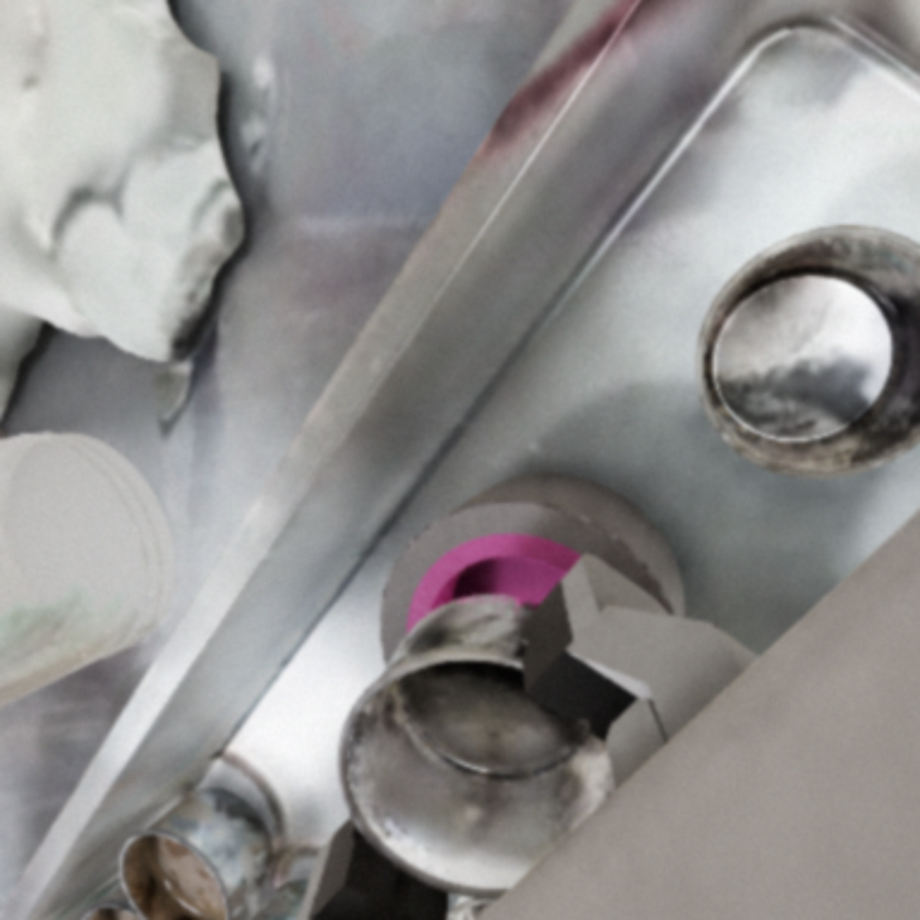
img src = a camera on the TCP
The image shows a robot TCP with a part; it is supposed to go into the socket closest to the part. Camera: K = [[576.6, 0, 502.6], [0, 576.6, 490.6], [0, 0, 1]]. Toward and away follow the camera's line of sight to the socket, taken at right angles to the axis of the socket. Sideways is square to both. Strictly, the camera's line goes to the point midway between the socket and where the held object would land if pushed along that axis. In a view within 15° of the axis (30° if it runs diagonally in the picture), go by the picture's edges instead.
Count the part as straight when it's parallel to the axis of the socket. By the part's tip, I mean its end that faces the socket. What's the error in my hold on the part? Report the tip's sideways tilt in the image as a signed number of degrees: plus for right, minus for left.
-11°

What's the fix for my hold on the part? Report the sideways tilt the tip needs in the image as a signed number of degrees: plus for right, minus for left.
11°

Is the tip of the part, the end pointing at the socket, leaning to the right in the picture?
No
